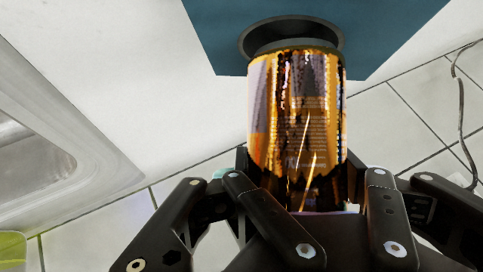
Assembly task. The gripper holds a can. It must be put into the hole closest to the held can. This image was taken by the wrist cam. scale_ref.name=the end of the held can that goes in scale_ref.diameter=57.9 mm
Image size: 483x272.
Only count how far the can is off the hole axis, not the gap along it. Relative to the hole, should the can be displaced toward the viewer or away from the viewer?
Away from the viewer
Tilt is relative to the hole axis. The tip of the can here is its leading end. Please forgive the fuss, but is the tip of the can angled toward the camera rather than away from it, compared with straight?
Yes
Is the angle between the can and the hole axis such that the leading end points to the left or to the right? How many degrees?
3° left
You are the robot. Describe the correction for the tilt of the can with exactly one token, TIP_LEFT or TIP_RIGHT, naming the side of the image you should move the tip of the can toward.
TIP_RIGHT
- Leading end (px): (293, 53)
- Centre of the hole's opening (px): (288, 48)
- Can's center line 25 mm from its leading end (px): (294, 94)
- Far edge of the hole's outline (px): (288, 68)
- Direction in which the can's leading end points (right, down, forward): [-0.01, -1.00, 0.03]
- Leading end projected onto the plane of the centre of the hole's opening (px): (294, 44)
